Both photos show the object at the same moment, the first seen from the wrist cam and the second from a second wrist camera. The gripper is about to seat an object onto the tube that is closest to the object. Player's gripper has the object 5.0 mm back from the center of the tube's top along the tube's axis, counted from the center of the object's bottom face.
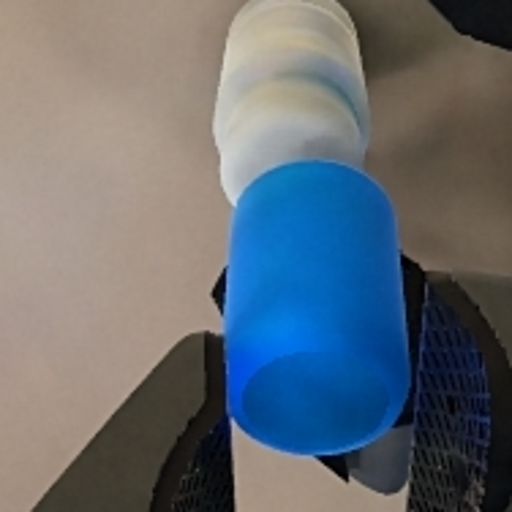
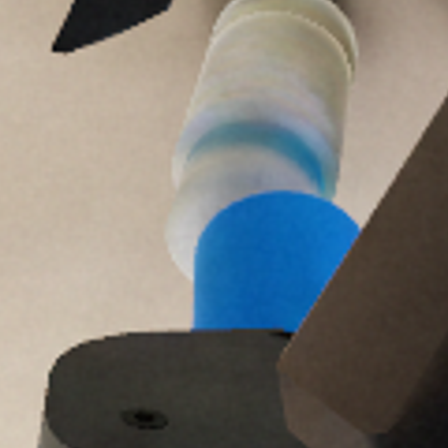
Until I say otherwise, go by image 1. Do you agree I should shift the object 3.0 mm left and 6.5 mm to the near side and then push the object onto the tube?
No. Swing the object's rear end 8° to the near side, pivoting on its leading end. Then make that move, and slide it straight on.
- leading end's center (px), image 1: x=313, y=226
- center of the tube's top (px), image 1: x=292, y=173
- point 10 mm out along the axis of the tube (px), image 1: x=292, y=204
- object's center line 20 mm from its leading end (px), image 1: x=314, y=316
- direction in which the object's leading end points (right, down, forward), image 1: [0.01, -0.69, 0.72]
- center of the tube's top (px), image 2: x=238, y=244
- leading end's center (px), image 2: x=281, y=259
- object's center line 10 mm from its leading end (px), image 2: x=282, y=306
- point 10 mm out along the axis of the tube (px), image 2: x=227, y=287
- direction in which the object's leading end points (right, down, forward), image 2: [0.00, -0.67, 0.74]
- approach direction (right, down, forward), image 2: [0.15, -0.64, 0.75]
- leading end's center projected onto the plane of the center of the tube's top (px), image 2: x=285, y=237
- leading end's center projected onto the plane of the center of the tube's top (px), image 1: x=312, y=211
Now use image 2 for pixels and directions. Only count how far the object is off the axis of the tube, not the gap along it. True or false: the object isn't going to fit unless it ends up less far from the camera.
False
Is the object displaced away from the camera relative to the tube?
No
